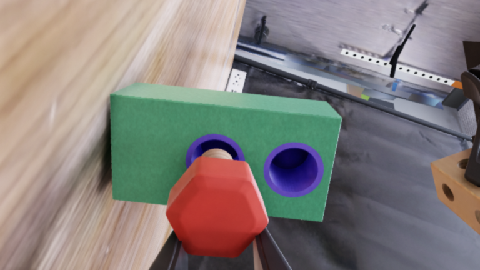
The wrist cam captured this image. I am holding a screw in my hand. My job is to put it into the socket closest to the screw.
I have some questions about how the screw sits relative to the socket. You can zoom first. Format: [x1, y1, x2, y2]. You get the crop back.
[140, 110, 270, 240]
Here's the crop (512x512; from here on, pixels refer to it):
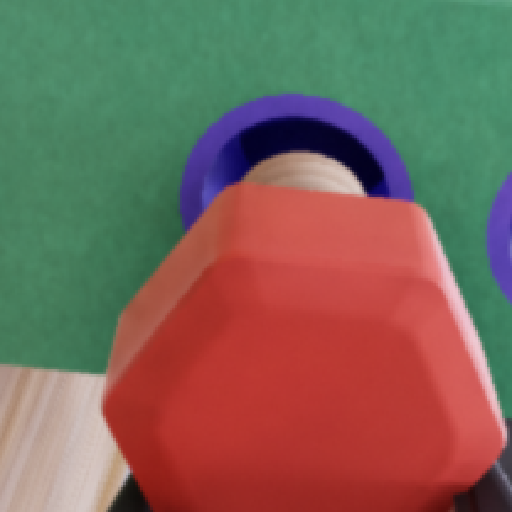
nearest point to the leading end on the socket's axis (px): (294, 212)

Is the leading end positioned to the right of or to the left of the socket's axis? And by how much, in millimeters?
0 mm
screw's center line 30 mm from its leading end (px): (306, 397)
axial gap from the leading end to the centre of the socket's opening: 1 mm
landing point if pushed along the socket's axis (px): (301, 206)
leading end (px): (299, 212)
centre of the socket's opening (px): (296, 206)
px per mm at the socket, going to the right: 11.3
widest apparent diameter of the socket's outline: 190 px
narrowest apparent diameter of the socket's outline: 174 px

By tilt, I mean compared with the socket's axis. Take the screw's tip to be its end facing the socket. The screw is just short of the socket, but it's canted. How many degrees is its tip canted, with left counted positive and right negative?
+7°

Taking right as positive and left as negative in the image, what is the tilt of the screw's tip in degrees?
-7°
